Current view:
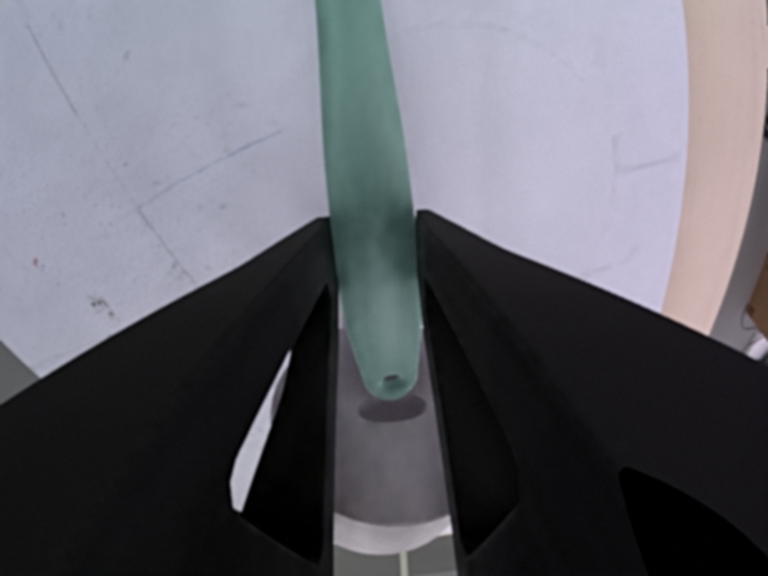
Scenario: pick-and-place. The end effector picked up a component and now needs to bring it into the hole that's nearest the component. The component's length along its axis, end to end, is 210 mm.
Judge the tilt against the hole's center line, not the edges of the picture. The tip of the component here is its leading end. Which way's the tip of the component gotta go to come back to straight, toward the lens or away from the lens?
Away
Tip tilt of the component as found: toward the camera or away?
As found, the tip is tilted 7.3° toward the camera.
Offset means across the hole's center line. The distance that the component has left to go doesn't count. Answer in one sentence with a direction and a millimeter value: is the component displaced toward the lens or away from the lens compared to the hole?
It is displaced 2.1 mm away from the lens.
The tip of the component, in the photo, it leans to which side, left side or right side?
right
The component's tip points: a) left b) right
b
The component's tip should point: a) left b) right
a
